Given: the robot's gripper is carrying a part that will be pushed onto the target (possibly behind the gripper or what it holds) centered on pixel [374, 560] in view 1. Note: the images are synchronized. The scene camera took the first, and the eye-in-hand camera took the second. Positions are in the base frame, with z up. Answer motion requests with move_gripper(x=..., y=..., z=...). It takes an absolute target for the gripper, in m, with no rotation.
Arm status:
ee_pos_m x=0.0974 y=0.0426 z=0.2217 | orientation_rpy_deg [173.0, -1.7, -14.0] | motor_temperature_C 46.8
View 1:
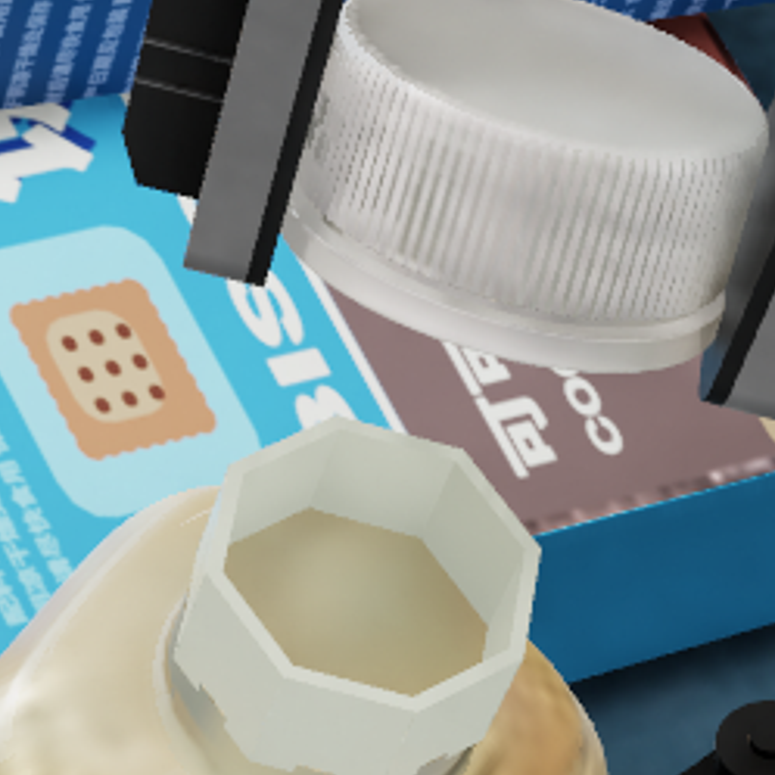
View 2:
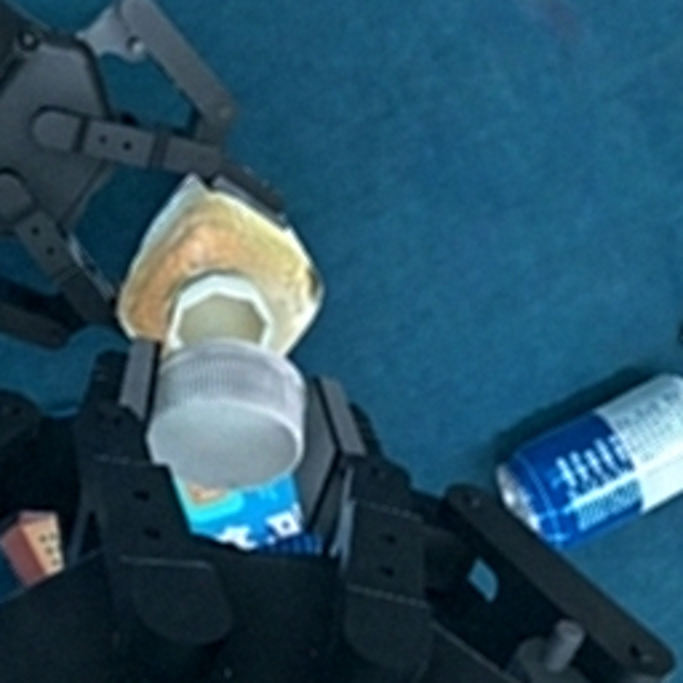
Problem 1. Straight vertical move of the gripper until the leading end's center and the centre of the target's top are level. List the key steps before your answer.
Now at x=0.0974 y=0.0426 z=0.2217
Move by x=0.0000 y=0.0000 z=-0.0432
x: 0.0974 + 0.0000 = 0.0974
y: 0.0426 + 0.0000 = 0.0426
z: 0.2217 - 0.0432 = 0.1785
Answer: move_gripper(x=0.0974, y=0.0426, z=0.1785)
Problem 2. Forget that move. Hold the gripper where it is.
move_gripper(x=0.0974, y=0.0426, z=0.2217)
